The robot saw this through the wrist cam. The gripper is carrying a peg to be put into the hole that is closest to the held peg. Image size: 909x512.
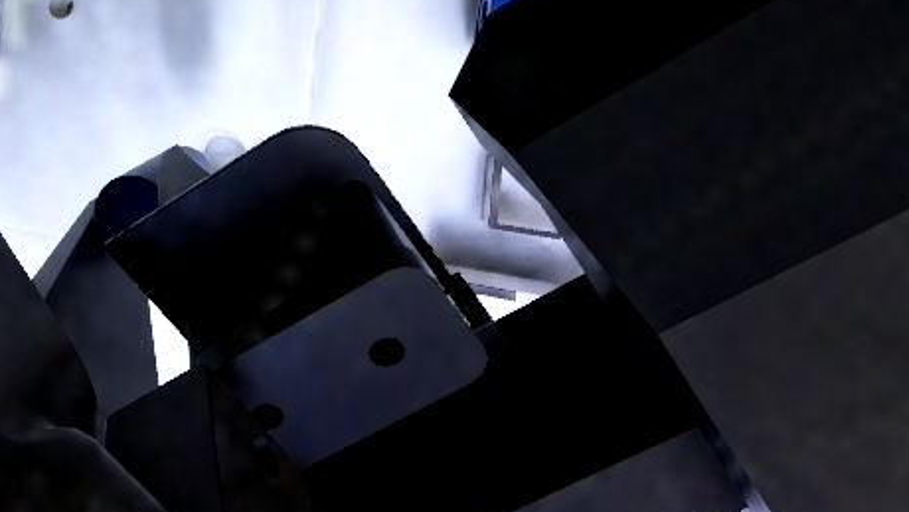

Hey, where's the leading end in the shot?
(183, 175)

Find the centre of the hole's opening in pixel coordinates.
(219, 160)

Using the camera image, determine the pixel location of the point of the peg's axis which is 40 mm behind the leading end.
(142, 207)

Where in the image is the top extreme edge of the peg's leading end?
(182, 145)

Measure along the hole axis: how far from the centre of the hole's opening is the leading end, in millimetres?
Unclear from nearly end-on: about 20 to 43 mm. A look from the side would help.

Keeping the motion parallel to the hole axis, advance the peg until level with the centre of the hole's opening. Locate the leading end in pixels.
(210, 167)

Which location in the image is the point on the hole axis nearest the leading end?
(193, 168)

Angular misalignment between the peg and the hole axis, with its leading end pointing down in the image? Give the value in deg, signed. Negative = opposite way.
-4

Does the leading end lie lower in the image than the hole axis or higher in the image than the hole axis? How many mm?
lower, 2 mm

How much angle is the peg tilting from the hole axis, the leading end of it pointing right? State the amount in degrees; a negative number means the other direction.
-4

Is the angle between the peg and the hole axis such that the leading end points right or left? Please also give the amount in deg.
left, 4°
